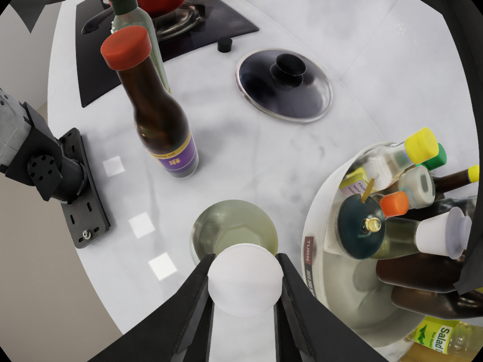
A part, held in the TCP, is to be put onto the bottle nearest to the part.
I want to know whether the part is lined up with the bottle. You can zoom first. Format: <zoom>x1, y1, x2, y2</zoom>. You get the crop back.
<zoom>160, 180, 320, 340</zoom>
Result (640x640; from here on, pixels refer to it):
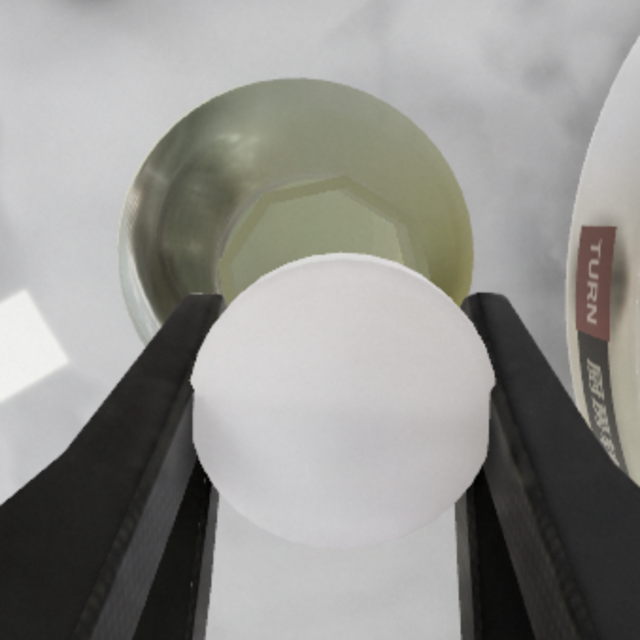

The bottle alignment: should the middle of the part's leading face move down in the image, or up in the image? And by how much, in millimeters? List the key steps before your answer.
Leading end at [342, 388], bottle at [327, 283]
Gap along the axis ≈ 4.8 mm
Pushed straight on, it lands at [337, 379]
Its miss has a component of 96.2 px down in the image
Scale that way ≈ 8.23 px/mm
Offset = 96.2 / 8.23 = 11.7 mm
=> 11.7 mm up

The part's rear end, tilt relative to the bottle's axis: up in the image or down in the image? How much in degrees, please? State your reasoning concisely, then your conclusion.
Leading end at [342, 388]
10 mm back along its center line: [343, 410]
If it were straight, that would be at [354, 408]
The difference has a component of 1.4 px down in the image
At about 9.34 px/mm, that's 1.4 / 9.34 = 0.1 mm
Its rear end leans asin(0.1 / 10) = 1° that way, so its leading end points up in the image
=> 1° down

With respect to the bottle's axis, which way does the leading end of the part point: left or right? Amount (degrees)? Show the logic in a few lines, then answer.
Leading end at [342, 388]
10 mm back along its center line: [343, 410]
If it were straight, that would be at [354, 408]
The difference has a component of 10.9 px left
At about 9.98 px/mm, that's 10.9 / 9.98 = 1.1 mm
Its rear end leans asin(1.1 / 10) = 6° that way, so its leading end points right
=> 6° right

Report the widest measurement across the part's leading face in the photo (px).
275

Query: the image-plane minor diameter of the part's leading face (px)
259

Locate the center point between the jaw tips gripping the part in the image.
[343, 324]

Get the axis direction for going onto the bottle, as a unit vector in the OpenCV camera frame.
[-0.10, 0.25, 0.96]

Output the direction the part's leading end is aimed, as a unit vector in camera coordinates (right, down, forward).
[0.01, 0.24, 0.97]
